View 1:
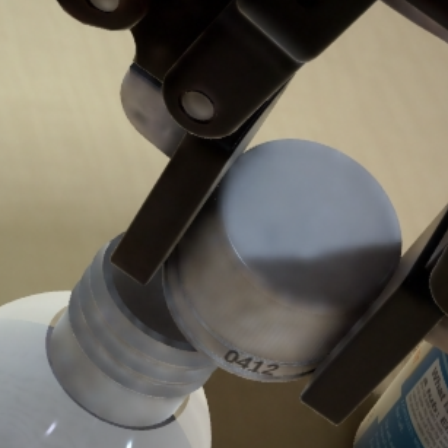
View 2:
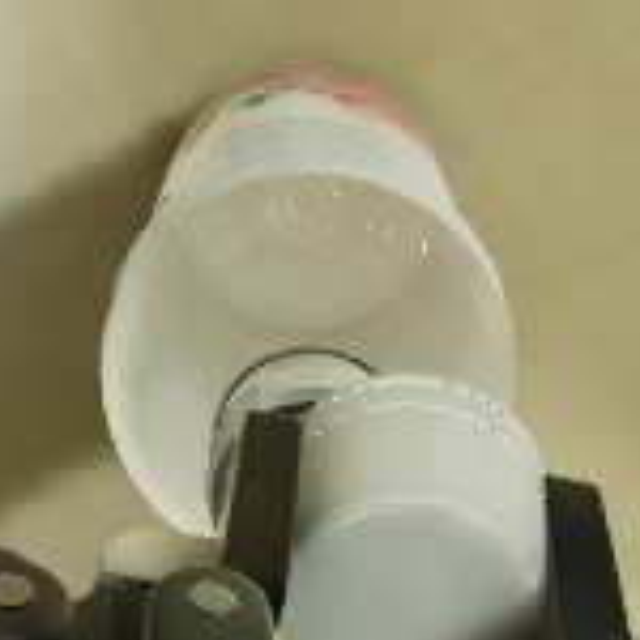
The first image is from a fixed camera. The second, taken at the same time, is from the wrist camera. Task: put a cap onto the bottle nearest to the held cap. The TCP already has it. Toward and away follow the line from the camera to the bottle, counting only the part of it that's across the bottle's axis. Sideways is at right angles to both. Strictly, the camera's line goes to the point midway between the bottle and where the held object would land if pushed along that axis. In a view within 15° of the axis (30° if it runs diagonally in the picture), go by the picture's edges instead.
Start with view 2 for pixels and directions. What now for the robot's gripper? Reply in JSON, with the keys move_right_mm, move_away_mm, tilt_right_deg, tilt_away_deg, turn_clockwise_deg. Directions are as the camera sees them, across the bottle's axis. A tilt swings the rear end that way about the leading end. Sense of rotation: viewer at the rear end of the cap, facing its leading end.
{"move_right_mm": -12.4, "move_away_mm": 2.2, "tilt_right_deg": 6, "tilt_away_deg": -15, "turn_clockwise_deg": 0}
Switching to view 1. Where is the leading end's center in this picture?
(257, 290)
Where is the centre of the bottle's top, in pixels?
(173, 287)
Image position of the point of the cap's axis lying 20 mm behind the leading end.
(304, 231)
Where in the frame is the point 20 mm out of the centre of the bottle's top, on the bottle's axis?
(231, 208)
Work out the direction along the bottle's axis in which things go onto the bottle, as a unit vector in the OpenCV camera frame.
[-0.40, 0.61, 0.68]
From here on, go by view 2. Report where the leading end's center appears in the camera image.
(411, 485)
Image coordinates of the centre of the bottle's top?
(310, 498)
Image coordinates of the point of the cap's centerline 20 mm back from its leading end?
(408, 593)
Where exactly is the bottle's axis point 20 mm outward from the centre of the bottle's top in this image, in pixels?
(312, 562)
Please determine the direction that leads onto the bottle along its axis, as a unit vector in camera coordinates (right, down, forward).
[0.00, -0.14, 0.99]
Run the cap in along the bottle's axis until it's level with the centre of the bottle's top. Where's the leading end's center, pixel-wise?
(408, 471)
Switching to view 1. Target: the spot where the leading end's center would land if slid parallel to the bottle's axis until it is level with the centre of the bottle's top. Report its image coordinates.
(243, 308)
